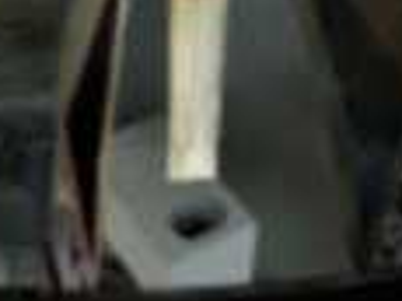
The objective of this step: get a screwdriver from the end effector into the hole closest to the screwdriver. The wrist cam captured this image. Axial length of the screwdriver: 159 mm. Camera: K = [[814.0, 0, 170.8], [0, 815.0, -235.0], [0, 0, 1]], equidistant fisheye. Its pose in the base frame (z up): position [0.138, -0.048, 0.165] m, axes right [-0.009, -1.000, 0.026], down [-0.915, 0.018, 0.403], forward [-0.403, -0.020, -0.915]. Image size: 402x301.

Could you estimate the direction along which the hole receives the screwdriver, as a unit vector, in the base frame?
[-1.00, 0.00, 0.00]
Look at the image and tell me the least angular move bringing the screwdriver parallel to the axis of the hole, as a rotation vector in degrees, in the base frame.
[0, 5, 0]
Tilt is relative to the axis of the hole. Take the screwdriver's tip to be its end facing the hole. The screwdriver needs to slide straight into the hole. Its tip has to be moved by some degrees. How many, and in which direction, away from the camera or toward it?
5 degrees, toward the camera.
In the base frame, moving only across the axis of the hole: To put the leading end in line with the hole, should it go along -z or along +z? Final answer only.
+z
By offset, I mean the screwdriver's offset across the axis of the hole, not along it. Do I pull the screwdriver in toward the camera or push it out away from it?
Pull it in toward the camera, 6.3 mm.
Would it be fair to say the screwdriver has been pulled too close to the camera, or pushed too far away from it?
pushed
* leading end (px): (192, 175)
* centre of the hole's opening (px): (197, 217)
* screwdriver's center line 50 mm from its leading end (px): (196, 50)
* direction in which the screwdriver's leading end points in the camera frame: [0.00, 0.88, 0.48]
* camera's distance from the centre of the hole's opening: 22.3 cm
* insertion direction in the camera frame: [0.01, 0.92, 0.40]
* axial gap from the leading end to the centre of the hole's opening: 0.0108 m
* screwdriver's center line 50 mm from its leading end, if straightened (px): (193, 37)
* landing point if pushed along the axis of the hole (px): (191, 198)
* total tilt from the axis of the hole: 5°
